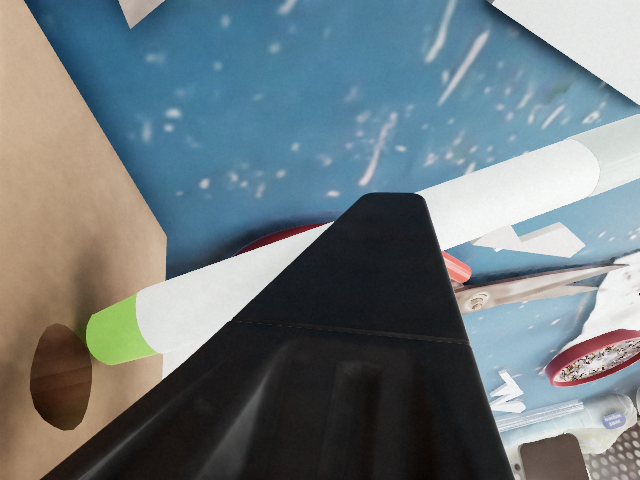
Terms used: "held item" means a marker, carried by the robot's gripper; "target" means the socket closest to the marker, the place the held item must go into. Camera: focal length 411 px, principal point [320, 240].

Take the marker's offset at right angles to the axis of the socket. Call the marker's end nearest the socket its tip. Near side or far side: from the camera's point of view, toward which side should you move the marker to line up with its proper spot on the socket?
Near side

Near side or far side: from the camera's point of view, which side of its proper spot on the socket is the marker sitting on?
Far side

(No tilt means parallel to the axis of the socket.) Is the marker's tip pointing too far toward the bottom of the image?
Yes

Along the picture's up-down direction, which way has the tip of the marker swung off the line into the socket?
Downward
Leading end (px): [98, 341]
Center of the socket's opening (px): [64, 375]
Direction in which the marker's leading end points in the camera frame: [-0.94, 0.34, -0.07]
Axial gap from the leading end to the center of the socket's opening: 2.1 mm
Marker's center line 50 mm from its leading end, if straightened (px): [366, 281]
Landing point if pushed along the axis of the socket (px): [87, 343]
